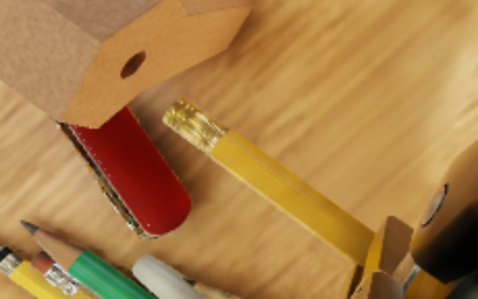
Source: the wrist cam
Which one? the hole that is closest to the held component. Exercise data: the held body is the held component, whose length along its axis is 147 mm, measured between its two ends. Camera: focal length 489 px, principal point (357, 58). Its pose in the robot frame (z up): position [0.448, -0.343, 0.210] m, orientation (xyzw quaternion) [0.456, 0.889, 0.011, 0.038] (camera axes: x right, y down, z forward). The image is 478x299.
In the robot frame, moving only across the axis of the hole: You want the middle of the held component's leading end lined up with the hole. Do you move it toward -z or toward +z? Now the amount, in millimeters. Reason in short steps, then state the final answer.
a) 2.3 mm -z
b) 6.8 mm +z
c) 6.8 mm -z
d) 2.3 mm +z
Move toward the bottom of the picture ≈ -2.6 mm, along [0.94, 0.00, 0.35]
Move away from the viewer ≈ 6.3 mm, along [0.35, 0.00, -0.94]
z: -2.6 × 0.35 + 6.3 × -0.94 = -6.8 mm
Answer: c

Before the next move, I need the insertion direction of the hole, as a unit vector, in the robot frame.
[0.00, -1.00, 0.00]

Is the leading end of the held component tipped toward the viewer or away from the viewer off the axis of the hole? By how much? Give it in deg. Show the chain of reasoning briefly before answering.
If it were straight, the held component would be seen about 76° from end-on
It's seen about 68° from end-on
Its tail end leans 76 - 68 = 8° toward the viewer, so its leading end points away from the viewer
Answer: 8° away

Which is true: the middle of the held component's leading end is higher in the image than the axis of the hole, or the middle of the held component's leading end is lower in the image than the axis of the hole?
Lower

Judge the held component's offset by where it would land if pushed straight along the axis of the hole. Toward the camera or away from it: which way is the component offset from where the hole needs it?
Toward

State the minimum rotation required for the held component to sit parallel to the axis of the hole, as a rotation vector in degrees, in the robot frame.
[-7, 0, -3]
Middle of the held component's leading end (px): (174, 109)
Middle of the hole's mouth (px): (133, 64)
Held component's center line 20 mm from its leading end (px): (245, 161)
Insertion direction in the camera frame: [-0.81, -0.58, 0.02]
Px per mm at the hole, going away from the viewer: 1.5
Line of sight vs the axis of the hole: 70°
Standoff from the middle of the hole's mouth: 16.1 mm
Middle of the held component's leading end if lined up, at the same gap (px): (187, 104)
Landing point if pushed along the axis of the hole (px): (117, 67)
